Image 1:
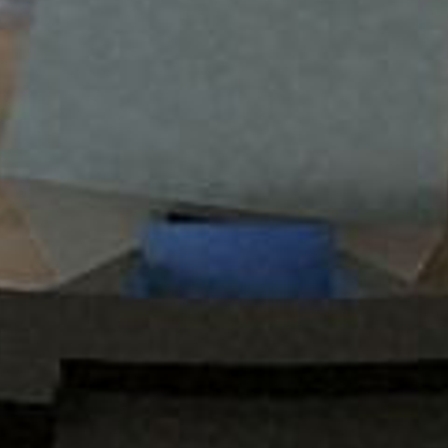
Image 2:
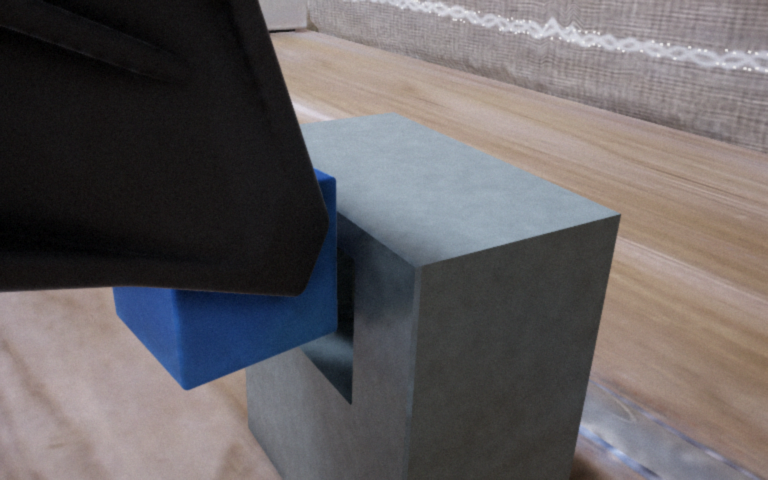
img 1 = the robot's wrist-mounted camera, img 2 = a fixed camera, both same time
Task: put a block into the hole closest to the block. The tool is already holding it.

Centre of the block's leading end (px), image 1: (239, 246)
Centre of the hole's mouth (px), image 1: (240, 245)
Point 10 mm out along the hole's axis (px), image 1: (232, 304)
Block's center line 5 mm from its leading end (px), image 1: (239, 278)
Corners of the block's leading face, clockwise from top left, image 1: (143, 220), (333, 221), (322, 266), (157, 265)
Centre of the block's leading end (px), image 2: (292, 230)
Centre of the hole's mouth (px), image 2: (314, 299)
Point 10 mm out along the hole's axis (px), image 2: (260, 313)
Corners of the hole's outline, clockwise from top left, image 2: (279, 200), (355, 260), (351, 406), (282, 329)
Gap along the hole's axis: 4.1 mm
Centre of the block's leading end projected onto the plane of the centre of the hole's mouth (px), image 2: (315, 225)
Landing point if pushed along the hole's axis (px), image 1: (242, 220)

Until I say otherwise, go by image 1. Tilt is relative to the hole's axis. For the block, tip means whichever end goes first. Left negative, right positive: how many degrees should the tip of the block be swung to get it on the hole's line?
7°

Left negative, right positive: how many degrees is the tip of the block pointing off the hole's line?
-7°

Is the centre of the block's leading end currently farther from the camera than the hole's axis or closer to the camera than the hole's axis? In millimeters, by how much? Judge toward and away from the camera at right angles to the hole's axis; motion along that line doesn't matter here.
14.1 mm closer

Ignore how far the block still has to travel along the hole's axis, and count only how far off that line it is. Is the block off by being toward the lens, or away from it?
Toward the lens, 14.1 mm.

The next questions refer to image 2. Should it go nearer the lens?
No

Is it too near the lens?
Yes
